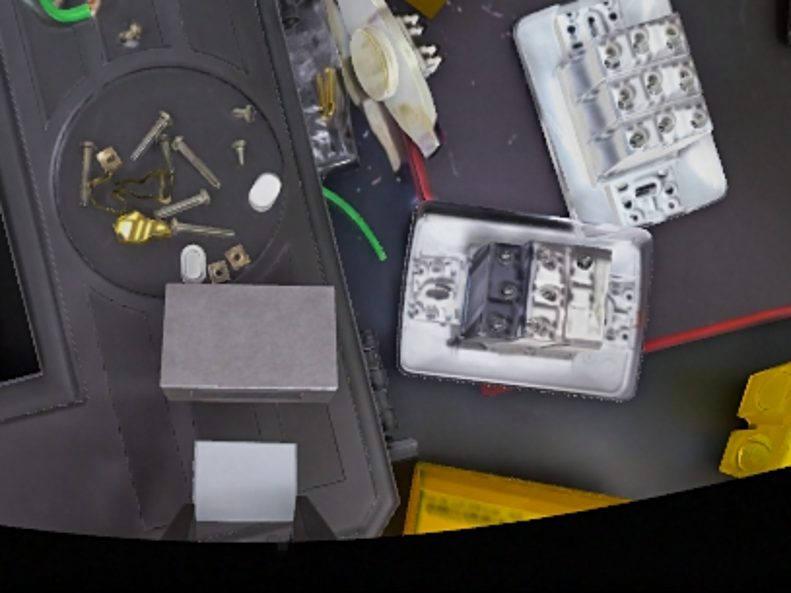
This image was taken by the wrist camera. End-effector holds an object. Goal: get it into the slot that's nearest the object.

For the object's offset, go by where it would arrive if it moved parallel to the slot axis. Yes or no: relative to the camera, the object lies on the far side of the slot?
No
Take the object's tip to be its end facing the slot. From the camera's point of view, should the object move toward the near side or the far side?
Toward the far side.
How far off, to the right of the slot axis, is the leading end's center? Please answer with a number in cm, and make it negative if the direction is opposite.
0.00
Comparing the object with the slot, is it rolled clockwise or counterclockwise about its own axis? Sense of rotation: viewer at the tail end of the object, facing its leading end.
Clockwise
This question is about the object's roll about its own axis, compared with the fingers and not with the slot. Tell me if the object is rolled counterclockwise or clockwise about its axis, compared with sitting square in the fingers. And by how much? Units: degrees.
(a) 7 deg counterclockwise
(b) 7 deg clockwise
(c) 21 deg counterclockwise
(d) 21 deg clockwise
b
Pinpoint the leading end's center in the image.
(245, 442)
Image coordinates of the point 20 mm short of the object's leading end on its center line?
(245, 518)
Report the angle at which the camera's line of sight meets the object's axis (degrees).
79 deg
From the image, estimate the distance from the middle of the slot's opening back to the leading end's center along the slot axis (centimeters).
1.47 cm
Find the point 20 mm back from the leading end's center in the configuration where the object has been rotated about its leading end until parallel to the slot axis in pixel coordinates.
(244, 518)
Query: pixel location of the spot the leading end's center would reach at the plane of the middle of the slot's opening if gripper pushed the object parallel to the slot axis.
(246, 391)
